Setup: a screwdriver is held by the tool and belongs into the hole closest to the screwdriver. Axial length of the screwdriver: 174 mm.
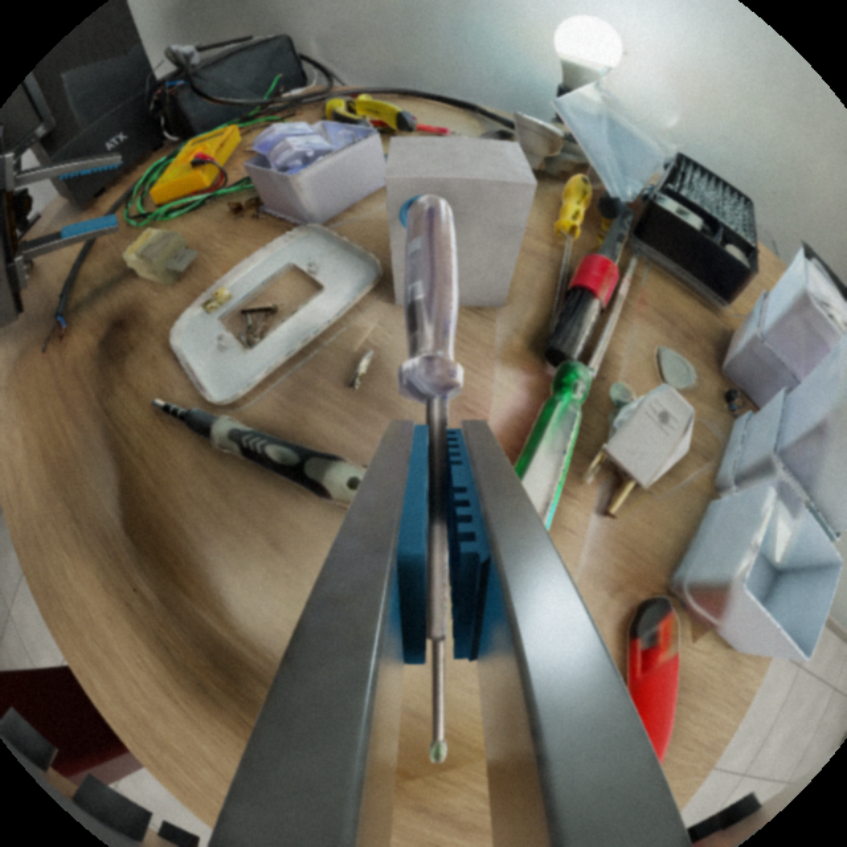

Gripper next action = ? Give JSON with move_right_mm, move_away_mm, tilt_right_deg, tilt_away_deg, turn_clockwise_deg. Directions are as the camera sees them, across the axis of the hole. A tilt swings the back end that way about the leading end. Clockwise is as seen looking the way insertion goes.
{"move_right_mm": -1.9, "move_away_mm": 12.6, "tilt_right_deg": 0, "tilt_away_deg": 0, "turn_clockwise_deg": 0}
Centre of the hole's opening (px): (425, 215)
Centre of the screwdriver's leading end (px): (429, 208)
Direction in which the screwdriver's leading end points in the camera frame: [0.00, -0.93, 0.36]
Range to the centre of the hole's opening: 16.5 cm
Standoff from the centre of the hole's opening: 12.4 mm
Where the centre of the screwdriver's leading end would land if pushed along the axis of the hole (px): (429, 192)
